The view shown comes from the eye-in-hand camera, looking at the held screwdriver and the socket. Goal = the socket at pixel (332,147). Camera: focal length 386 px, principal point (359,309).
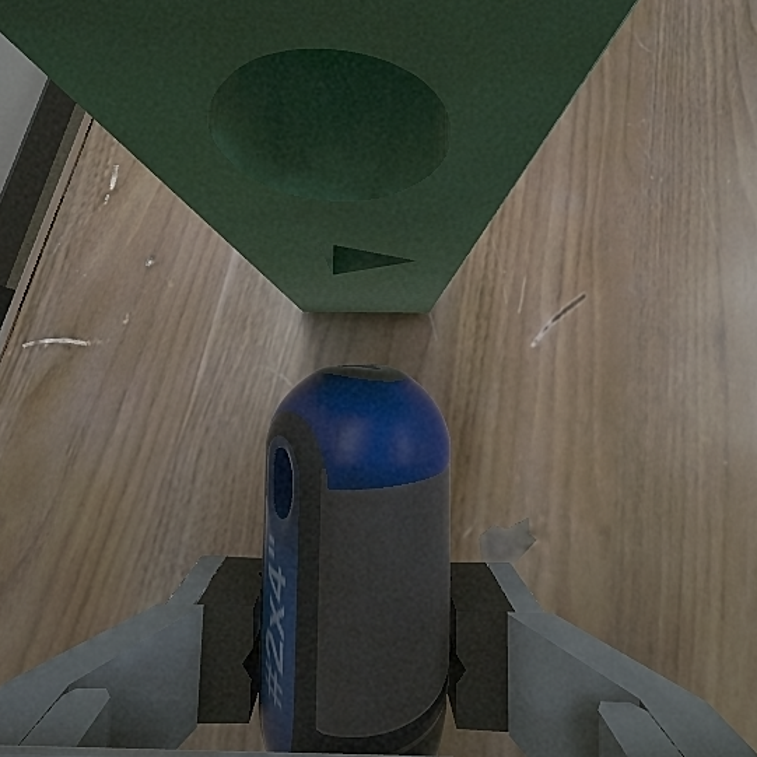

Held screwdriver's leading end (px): (360,365)
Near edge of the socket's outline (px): (327,47)
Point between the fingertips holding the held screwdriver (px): (355,591)
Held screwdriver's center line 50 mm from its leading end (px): (354,643)
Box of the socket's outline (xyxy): [207, 49, 451, 200]
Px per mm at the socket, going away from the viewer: 4.0
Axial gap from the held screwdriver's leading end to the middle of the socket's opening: 31.1 mm
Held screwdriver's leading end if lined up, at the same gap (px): (324,356)
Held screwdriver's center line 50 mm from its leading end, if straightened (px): (353,669)
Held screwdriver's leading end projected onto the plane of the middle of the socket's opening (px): (363,212)
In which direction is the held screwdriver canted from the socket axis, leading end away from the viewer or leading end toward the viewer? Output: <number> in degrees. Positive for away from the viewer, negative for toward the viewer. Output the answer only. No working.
-7.0
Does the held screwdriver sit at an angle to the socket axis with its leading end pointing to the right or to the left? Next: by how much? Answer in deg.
Left, 0.3 deg
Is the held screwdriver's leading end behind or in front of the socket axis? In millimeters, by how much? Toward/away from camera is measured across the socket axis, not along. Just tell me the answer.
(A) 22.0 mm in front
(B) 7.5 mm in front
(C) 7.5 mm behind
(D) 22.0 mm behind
D
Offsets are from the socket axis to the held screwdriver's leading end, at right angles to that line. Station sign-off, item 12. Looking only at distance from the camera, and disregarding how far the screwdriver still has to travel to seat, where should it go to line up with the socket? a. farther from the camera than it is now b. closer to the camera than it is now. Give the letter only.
b
